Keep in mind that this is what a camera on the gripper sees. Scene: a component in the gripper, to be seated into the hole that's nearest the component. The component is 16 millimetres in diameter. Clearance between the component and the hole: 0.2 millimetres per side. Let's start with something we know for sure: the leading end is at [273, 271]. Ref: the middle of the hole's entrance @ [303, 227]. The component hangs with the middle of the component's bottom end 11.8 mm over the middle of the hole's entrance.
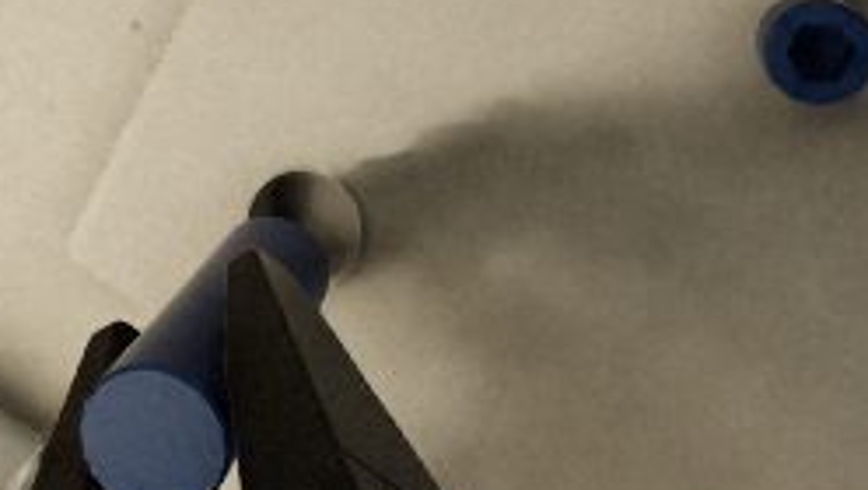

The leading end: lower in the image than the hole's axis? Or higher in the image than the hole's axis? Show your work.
Leading end at [273, 271], hole at [303, 227]
Gap along the axis ≈ 11.8 mm
Pushed straight in, it lands at [292, 244]
Its miss has a component of 18.3 px down in the image
Scale that way ≈ 6.59 px/mm
Offset = 18.3 / 6.59 = 2.8 mm
Answer: Lower
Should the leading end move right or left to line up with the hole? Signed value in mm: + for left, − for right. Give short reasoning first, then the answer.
Leading end at [273, 271], hole at [303, 227]
Gap along the axis ≈ 11.8 mm
Pushed straight in, it lands at [292, 244]
Its miss has a component of 11.9 px left
Scale that way ≈ 6.66 px/mm
Offset = 11.9 / 6.66 = 1.8 mm
Answer: -1.8
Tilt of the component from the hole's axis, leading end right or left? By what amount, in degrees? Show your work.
Leading end at [273, 271]
30 mm back along its center line: [209, 362]
If it were straight, that would be at [211, 359]
The difference has a component of 2.2 px left
At about 8.41 px/mm, that's 2.2 / 8.41 = 0.3 mm
Its back end leans asin(0.3 / 30) = 1° that way, so its leading end points right
Answer: Right, 1°
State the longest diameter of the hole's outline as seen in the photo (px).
116 px
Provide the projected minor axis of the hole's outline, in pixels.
106 px
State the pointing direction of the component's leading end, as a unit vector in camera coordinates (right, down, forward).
[0.24, -0.13, 0.96]
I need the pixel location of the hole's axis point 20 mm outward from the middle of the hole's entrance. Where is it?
[271, 273]
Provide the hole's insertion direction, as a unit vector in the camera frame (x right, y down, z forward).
[0.23, -0.12, 0.97]
